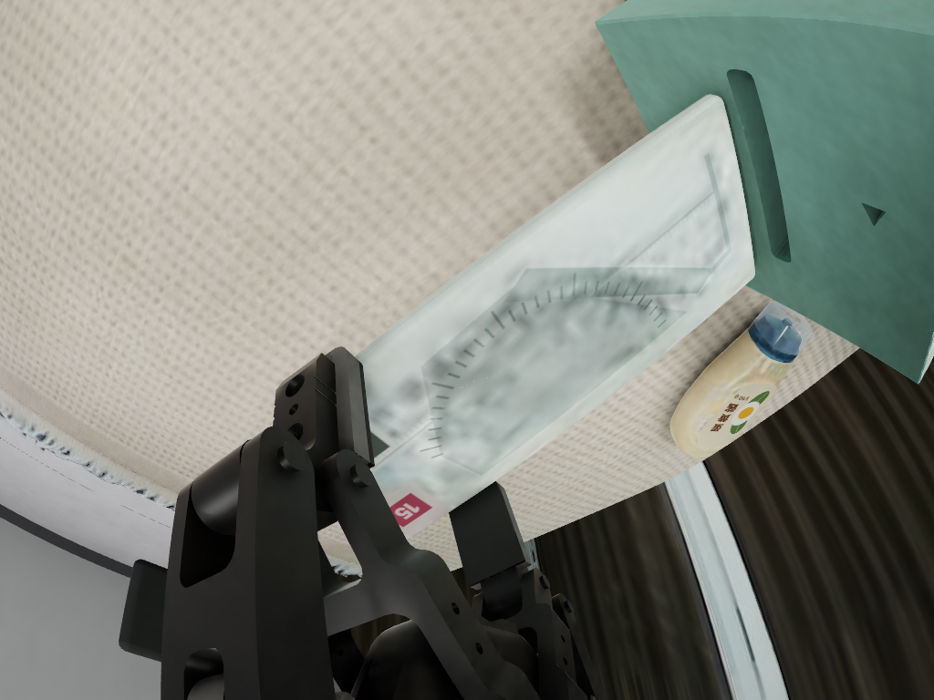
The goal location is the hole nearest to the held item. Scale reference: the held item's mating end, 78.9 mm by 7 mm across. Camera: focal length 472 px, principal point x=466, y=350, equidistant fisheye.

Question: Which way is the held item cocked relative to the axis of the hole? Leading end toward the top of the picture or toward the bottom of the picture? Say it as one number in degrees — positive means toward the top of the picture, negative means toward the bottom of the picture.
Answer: -7

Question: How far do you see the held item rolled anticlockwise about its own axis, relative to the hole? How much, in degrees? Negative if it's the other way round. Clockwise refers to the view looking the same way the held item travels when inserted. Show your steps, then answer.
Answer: Across its leading end, its midline runs from x=716, y=93 to x=752, y=271
Matched to the hole, that would run from x=715, y=92 to x=753, y=272
So it's rolled about 1° clockwise
Answer: -1

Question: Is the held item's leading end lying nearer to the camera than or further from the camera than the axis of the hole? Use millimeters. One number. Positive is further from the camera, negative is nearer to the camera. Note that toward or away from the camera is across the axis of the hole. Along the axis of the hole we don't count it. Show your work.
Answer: Leading end at x=740, y=193, hole at x=766, y=176
Gap along the axis ≈ 7.9 mm
Pushed straight in, it lands at x=751, y=180
Its miss has a component of 13.4 px further from the camera
Scale that way ≈ 1.67 px/mm
Offset = 13.4 / 1.67 = 8.0 mm
Answer: 8.0

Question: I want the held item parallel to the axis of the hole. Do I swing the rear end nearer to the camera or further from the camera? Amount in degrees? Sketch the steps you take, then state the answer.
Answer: Leading end at x=740, y=193
50 mm back along its center line: x=639, y=272
If it were straight, that would be at x=652, y=286
The difference has a component of 1.2 px further from the camera
At about 1.09 px/mm, that's 1.2 / 1.09 = 1.1 mm
Its rear end leans asin(1.1 / 50) = 1° that way, so its leading end points nearer to the camera
Answer: 1° nearer

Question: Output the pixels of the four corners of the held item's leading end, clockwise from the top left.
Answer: x=709, y=91, x=724, y=94, x=757, y=275, x=746, y=268

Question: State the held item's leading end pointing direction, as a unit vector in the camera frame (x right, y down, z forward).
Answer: [0.80, -0.60, -0.06]

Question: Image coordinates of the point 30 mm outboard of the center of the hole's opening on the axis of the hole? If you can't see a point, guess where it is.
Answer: x=720, y=229
